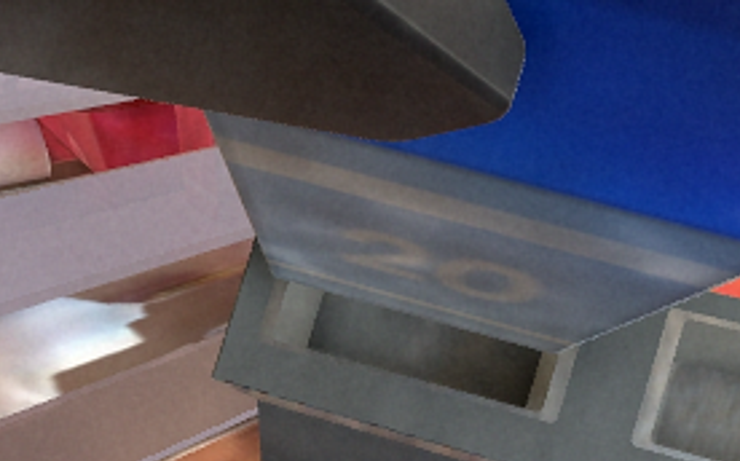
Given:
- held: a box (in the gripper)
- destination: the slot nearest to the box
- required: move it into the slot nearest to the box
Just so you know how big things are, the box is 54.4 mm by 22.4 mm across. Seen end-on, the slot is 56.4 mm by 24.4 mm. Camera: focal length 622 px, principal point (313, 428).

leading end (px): (429, 257)
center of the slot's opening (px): (417, 316)
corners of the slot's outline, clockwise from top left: (305, 229), (577, 292), (541, 413), (271, 339)
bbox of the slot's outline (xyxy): [271, 229, 577, 413]
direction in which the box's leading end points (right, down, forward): [0.05, 0.02, 1.00]

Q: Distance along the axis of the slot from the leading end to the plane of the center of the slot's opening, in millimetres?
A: Can't tell exactly when looking along the axis: roughly 4 to 18 mm. A look from the side would help.
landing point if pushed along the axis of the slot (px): (429, 277)

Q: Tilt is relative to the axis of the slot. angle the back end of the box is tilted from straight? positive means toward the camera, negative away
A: +4°

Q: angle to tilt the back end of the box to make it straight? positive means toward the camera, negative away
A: -4°

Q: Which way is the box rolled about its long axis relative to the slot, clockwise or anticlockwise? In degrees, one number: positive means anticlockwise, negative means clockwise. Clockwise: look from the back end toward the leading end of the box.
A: 1

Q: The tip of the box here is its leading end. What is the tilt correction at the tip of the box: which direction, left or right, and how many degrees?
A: Right, 8°

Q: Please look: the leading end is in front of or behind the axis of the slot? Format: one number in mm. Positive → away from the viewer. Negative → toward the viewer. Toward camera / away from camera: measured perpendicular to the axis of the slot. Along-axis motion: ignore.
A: 8
